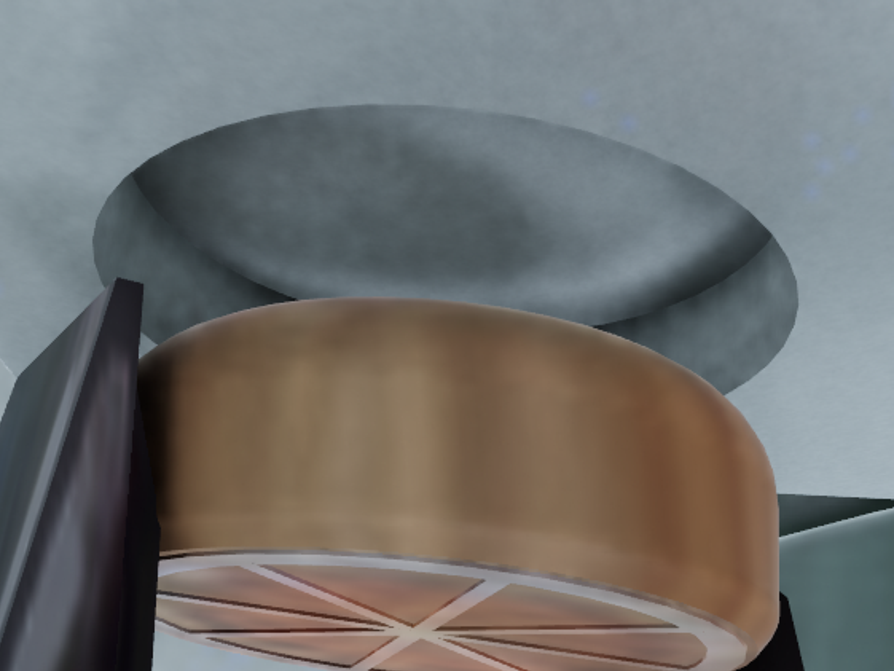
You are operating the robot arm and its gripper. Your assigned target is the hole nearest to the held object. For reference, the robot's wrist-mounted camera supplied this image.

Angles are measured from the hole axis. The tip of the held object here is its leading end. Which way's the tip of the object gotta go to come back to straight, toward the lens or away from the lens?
Away
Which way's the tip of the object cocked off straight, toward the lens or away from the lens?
Toward
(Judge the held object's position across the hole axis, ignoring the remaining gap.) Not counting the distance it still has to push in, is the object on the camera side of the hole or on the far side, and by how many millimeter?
On the far side, 2.6 mm.
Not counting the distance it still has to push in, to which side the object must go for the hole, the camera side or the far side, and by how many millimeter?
To the camera side, 2.6 mm.
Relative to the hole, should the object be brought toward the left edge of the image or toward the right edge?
It should be brought toward the left edge.
